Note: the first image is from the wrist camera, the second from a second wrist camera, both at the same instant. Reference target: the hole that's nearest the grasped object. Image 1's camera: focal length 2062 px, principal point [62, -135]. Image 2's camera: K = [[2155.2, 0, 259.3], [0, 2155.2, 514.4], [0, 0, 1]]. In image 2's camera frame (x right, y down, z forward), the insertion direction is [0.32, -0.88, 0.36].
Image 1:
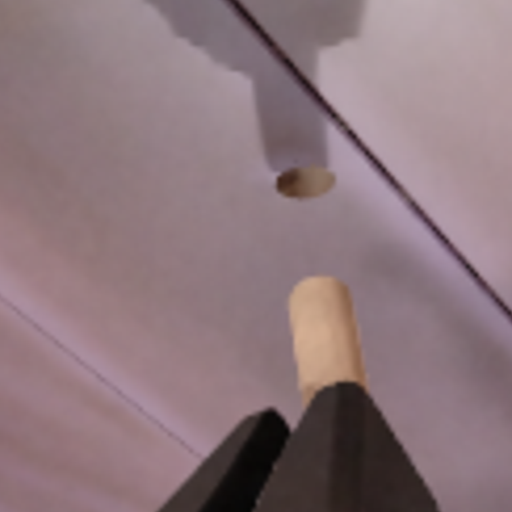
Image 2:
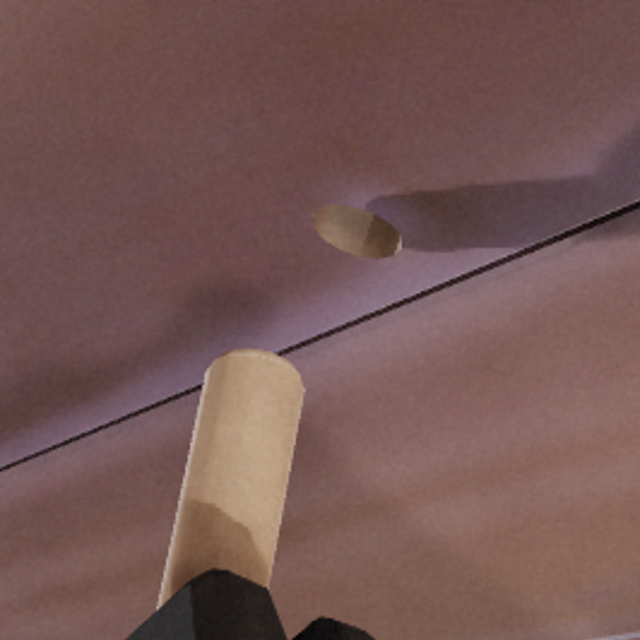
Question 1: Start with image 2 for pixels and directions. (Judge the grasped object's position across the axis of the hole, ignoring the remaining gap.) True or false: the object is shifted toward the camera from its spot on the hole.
False

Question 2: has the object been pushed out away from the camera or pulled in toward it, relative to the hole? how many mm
pushed out away from the camera, 2 mm
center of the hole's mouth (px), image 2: [356, 231]
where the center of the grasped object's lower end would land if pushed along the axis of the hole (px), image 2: [307, 235]
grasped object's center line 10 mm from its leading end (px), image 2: [227, 526]
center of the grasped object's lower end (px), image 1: [319, 292]

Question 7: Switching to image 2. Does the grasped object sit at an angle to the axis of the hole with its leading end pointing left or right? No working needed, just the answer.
left

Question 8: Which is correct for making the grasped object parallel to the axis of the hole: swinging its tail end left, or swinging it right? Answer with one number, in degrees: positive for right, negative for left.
-8
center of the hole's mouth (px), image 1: [305, 182]
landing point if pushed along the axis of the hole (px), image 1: [308, 204]
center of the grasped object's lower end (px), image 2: [257, 370]
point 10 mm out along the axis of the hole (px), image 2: [302, 381]

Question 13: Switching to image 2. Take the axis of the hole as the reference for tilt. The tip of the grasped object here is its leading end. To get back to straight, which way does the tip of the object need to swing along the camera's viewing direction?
Toward the camera

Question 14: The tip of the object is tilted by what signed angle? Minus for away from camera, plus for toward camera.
-5°
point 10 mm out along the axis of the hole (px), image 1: [317, 280]
